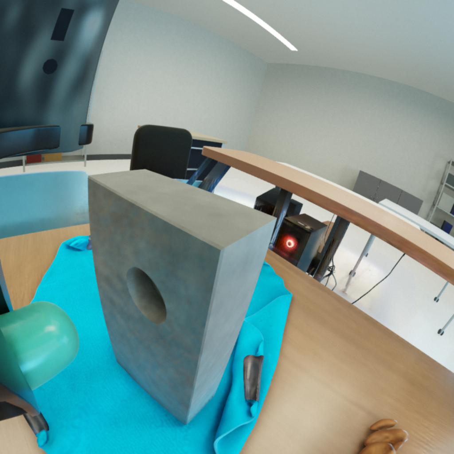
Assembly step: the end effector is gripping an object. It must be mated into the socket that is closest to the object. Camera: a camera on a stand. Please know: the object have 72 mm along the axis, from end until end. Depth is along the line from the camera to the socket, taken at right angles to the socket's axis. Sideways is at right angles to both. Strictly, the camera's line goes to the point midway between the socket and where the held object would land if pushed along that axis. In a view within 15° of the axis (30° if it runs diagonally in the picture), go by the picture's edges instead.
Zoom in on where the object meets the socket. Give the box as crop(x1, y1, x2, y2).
crop(0, 170, 250, 420)
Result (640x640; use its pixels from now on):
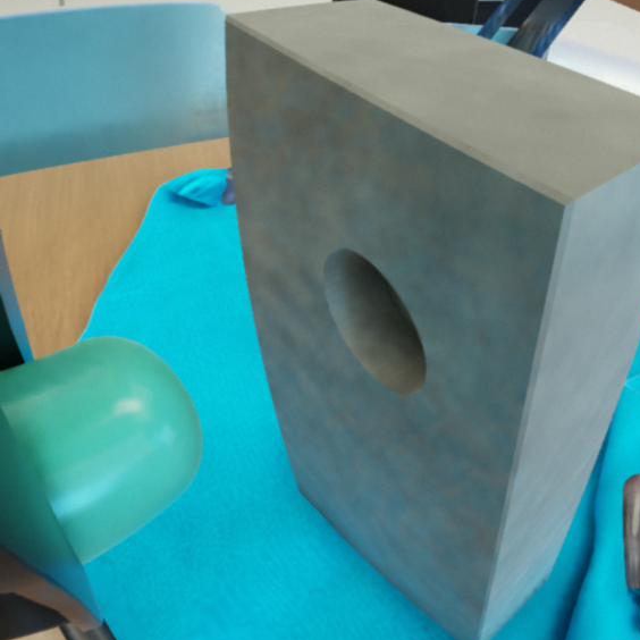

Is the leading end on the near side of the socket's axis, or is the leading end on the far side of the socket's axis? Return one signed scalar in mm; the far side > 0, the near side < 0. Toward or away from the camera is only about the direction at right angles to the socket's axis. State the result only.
2

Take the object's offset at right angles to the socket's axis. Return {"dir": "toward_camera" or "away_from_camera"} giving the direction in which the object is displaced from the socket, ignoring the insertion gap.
{"dir": "away_from_camera"}

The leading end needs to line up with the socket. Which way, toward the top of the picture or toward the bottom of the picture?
down

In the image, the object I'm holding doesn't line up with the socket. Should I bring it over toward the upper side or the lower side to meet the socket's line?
lower
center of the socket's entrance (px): x=370, y=324
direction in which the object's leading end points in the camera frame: [0.66, -0.15, 0.73]
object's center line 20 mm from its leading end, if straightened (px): x=64, y=469

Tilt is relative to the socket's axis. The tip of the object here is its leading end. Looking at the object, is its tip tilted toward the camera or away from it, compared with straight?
toward
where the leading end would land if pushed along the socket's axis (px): x=360, y=318
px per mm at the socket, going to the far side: 3.0
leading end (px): x=194, y=404

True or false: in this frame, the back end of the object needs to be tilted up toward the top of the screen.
False
